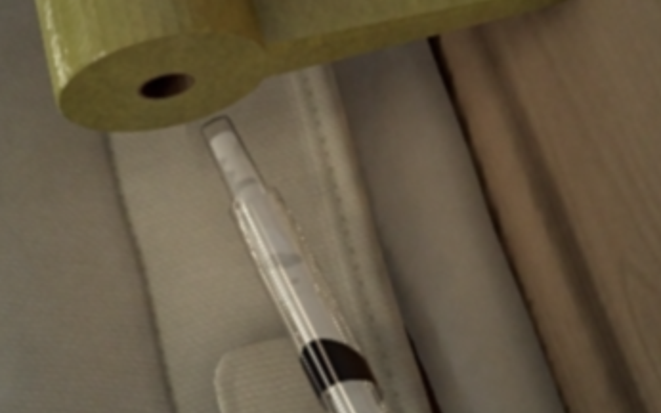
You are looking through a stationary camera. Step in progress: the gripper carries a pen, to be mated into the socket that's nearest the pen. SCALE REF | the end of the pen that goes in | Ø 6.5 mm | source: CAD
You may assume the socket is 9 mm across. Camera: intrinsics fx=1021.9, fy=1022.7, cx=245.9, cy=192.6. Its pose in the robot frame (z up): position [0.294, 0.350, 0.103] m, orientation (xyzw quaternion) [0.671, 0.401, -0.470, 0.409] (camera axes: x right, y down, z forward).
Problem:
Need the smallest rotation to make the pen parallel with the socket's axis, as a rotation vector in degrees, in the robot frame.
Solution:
[0, -12, -1]
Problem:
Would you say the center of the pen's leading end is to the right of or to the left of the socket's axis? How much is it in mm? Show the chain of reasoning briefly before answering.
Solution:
Leading end at (213, 122), socket at (165, 86)
Gap along the axis ≈ 6.0 mm
Pushed straight in, it lands at (206, 92)
Its miss has a component of 37.7 px to the right
Scale that way ≈ 5.66 px/mm
Offset = 37.7 / 5.66 = 6.7 mm
Final answer: right, 6.7 mm
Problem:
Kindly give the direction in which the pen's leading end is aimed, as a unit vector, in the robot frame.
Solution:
[-0.98, -0.01, 0.21]
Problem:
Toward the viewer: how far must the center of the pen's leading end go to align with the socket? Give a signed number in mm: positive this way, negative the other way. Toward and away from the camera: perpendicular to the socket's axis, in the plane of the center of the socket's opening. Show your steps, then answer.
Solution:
Leading end at (213, 122), socket at (165, 86)
Gap along the axis ≈ 6.0 mm
Pushed straight in, it lands at (206, 92)
Its miss has a component of 14.9 px away from the viewer
Scale that way ≈ 2.32 px/mm
Offset = 14.9 / 2.32 = 6.4 mm
Final answer: 6.4
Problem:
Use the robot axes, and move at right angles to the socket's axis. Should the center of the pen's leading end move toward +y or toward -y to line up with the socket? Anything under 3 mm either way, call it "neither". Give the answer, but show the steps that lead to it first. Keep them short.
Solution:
Move to the right ≈ -6.7 mm, along [0.00, 0.20, -0.98]
Move away from the viewer ≈ -6.4 mm, along [0.00, -0.98, -0.20]
y: -6.7 × 0.2 + -6.4 × -0.98 = 4.9 mm
Final answer: +y
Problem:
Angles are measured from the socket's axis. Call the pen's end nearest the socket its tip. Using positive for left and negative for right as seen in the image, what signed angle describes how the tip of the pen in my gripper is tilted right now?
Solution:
12°
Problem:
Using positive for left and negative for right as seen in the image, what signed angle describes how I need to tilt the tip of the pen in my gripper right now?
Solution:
-12°
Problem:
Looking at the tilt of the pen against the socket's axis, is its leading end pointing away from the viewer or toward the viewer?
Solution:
toward
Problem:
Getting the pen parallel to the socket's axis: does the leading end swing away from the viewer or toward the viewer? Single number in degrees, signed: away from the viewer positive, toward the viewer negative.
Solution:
2
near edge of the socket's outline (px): (162, 75)
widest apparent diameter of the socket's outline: 52 px
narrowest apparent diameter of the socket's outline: 22 px
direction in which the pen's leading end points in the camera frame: [-0.43, -0.86, 0.26]
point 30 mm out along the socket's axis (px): (204, 249)
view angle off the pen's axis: 70°
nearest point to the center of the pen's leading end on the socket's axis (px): (173, 118)
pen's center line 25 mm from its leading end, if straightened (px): (247, 254)
